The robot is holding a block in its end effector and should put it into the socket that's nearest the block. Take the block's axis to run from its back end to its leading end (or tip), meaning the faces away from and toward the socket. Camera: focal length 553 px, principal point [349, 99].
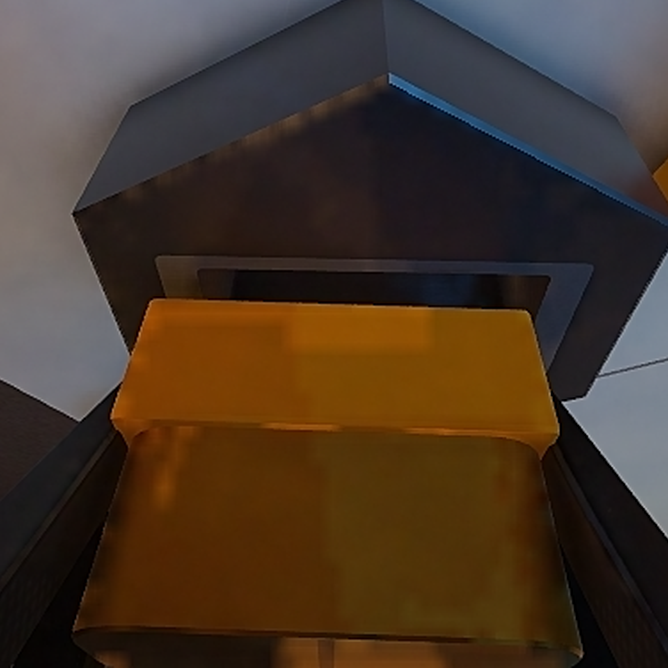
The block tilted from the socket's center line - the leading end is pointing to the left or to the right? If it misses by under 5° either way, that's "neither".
neither

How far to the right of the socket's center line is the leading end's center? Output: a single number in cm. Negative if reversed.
-0.59

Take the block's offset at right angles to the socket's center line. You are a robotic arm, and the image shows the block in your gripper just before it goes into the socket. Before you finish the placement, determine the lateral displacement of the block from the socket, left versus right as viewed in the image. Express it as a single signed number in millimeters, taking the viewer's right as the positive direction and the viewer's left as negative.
-5.9 mm

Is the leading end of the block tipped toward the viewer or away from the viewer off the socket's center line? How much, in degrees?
0°

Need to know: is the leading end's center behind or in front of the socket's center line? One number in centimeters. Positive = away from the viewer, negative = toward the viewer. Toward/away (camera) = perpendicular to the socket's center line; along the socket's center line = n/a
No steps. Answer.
-0.31

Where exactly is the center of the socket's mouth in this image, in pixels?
[370, 322]

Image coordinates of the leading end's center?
[338, 352]

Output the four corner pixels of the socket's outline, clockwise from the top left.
[195, 268], [552, 275], [516, 367], [217, 361]

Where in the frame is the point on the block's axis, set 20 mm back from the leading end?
[333, 480]

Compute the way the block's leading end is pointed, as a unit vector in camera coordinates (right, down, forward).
[0.02, -0.60, 0.80]

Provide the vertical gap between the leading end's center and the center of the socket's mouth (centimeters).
0.78

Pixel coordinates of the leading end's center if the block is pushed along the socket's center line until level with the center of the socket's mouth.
[339, 313]
